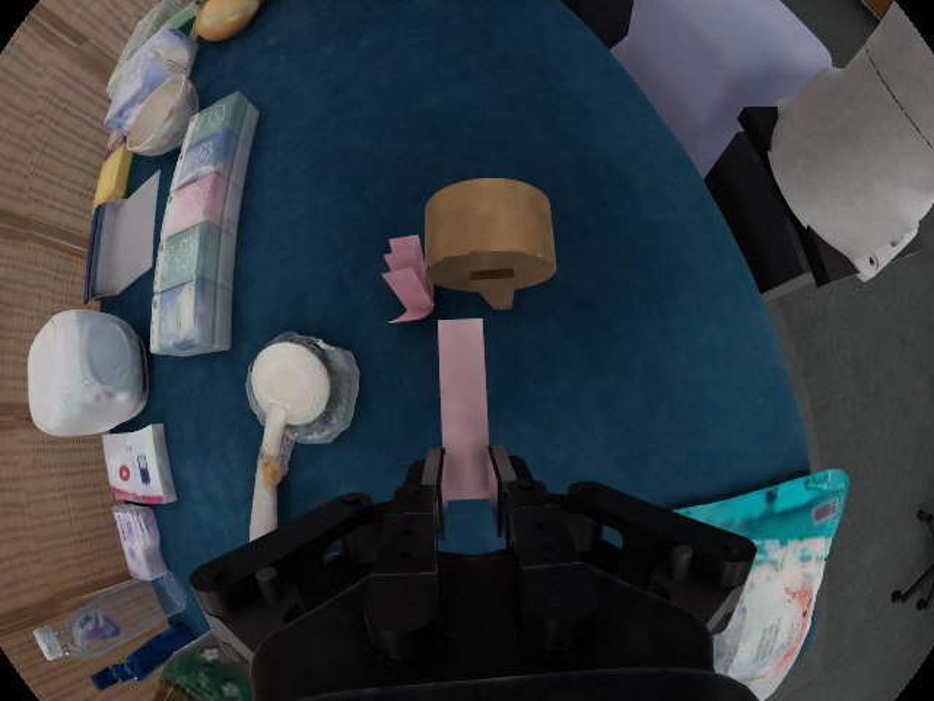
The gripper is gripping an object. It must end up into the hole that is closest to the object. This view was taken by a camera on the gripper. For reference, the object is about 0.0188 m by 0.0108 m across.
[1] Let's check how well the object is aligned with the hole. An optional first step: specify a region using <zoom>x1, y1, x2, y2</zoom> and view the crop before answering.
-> <zoom>320, 170, 590, 440</zoom>
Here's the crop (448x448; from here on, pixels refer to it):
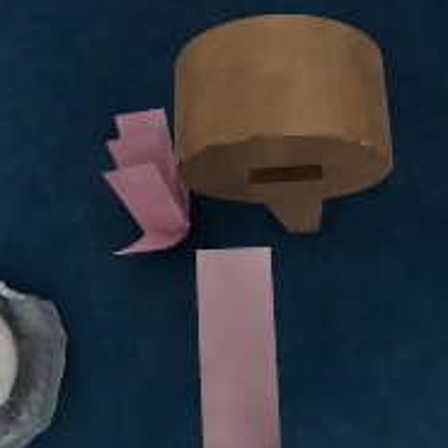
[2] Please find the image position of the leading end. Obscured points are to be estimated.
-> (233,254)
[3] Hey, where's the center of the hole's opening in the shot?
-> (284,174)
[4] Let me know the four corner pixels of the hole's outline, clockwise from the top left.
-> (242,169), (321,164), (323,179), (250,184)
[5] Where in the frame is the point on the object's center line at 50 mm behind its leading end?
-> (242,446)
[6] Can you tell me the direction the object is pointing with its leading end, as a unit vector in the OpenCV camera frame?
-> [-0.05, -0.98, 0.19]
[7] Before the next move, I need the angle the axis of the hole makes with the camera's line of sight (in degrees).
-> 72°
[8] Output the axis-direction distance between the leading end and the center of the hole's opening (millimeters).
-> 25.7 mm
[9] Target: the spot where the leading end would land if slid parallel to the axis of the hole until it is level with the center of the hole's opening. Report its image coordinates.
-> (231,161)
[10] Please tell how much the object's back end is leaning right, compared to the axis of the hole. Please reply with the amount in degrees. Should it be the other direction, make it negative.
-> +1
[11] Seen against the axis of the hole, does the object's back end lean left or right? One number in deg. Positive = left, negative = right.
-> -1
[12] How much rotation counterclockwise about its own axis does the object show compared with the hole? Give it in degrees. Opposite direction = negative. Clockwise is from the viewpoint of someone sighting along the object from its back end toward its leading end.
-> -10
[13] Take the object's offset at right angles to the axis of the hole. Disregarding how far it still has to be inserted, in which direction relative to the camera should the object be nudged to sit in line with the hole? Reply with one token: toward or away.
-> away
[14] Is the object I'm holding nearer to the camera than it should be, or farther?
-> It's nearer than it should be.
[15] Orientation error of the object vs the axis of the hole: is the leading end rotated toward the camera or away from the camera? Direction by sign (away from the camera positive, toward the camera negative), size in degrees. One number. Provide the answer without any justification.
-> +4
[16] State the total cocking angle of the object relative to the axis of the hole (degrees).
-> 4°
